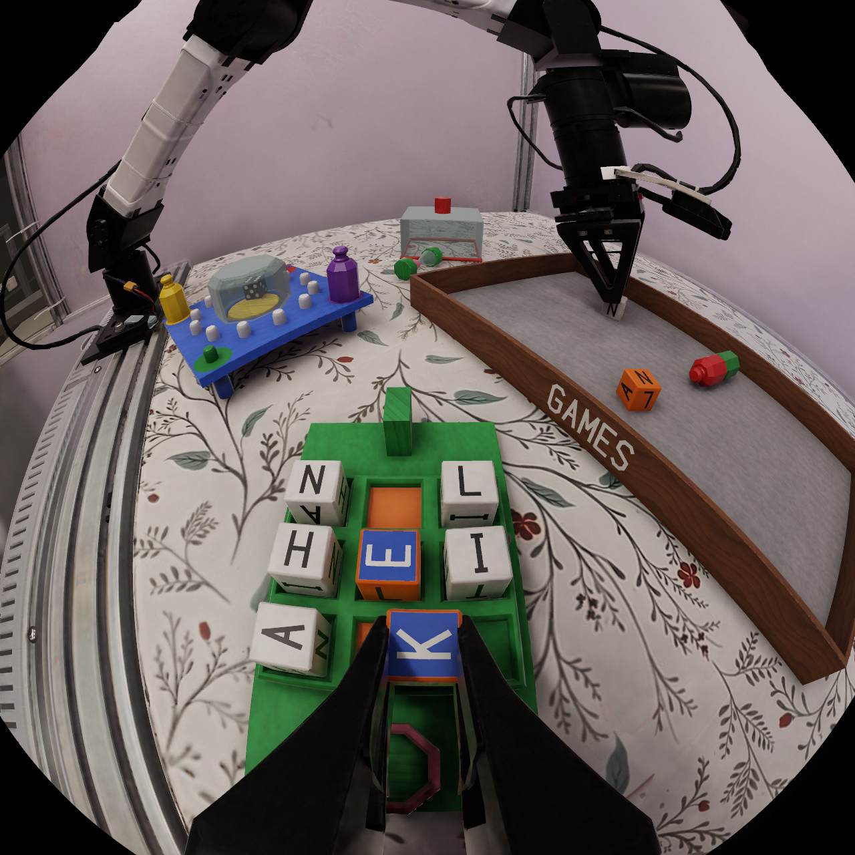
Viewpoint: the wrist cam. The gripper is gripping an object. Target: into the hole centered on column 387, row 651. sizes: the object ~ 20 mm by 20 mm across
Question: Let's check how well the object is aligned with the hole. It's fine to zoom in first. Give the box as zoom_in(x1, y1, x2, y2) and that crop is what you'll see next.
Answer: zoom_in(290, 540, 570, 820)
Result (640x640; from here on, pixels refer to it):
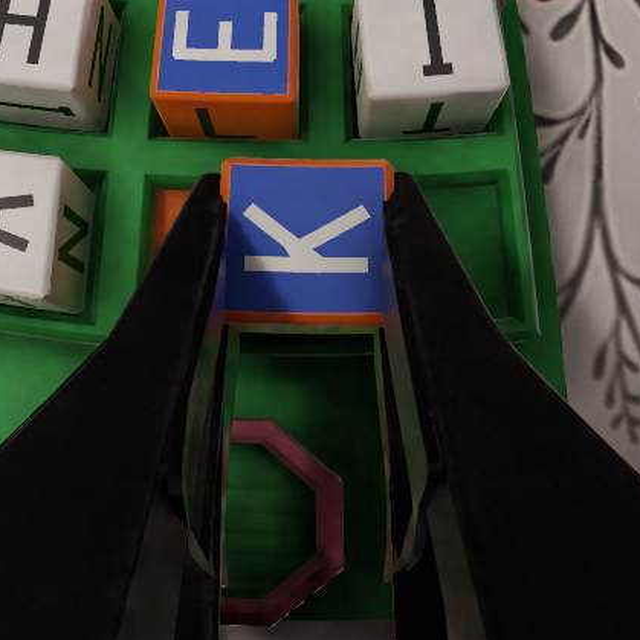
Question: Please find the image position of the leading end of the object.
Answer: [305, 264]
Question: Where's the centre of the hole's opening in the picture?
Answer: [223, 254]
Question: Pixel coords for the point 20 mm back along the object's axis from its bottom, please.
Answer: [306, 238]
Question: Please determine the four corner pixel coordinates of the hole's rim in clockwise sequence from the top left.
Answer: [146, 175], [306, 179], [308, 334], [136, 327]
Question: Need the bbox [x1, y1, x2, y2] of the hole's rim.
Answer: [136, 175, 308, 334]
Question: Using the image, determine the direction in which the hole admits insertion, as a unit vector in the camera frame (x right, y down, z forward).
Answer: [0.00, 0.71, 0.71]
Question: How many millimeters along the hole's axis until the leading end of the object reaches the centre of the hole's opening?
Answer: Can't tell exactly when looking along the axis: roughly 1 to 14 mm. A side view would settle it.
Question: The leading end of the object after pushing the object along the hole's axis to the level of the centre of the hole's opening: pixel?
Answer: [305, 269]
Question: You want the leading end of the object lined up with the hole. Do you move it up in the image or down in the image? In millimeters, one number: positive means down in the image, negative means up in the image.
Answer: -2
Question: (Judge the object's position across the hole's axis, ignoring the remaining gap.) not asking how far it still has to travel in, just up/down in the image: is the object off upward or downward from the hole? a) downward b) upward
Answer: a
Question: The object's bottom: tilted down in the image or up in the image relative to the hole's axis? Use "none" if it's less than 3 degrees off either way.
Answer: none
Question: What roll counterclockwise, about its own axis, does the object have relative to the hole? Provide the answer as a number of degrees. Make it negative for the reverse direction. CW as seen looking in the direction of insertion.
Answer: -1.2
